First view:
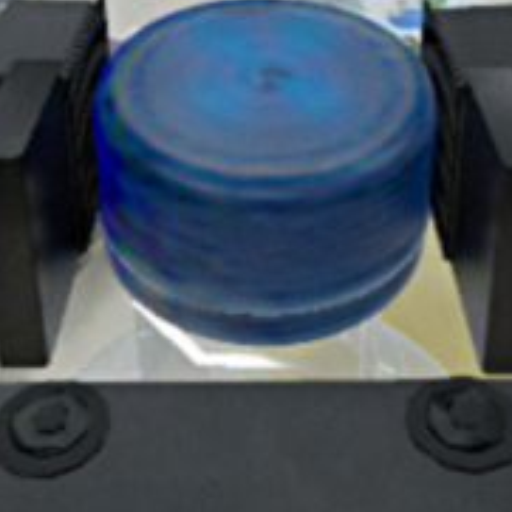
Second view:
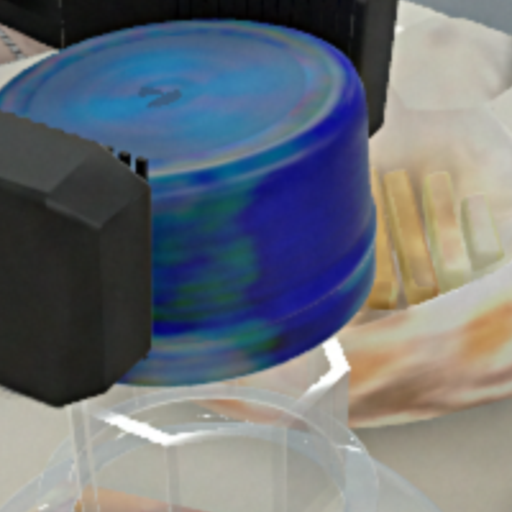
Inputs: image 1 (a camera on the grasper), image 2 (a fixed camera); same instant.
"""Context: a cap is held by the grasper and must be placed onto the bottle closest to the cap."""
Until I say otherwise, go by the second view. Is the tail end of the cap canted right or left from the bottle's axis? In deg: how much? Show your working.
Leading end at (190, 282)
10 mm back along its center line: (177, 176)
If it were straight, that would be at (185, 176)
The difference has a component of 8.1 px left
At about 12.38 px/mm, that's 8.1 / 12.38 = 0.7 mm
Its tail end leans asin(0.7 / 10) = 4° that way, so its leading end points right
Final answer: Left, 4°
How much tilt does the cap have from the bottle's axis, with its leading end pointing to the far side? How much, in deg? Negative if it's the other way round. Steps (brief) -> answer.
If it were straight, the cap would be seen about 58° from end-on
It's seen about 59° from end-on
Its tail end leans 59 - 58 = 1° to the far side, so its leading end points to the near side
Final answer: -1
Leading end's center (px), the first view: (263, 218)
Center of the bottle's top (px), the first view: (260, 273)
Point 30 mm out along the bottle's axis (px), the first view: (258, 14)
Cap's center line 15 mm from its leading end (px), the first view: (265, 95)
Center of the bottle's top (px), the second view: (200, 355)
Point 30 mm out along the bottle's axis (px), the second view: (185, 25)
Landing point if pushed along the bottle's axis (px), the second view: (194, 355)
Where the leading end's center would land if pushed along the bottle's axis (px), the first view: (263, 276)
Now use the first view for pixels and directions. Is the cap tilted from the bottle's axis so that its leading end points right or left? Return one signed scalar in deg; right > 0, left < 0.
-1
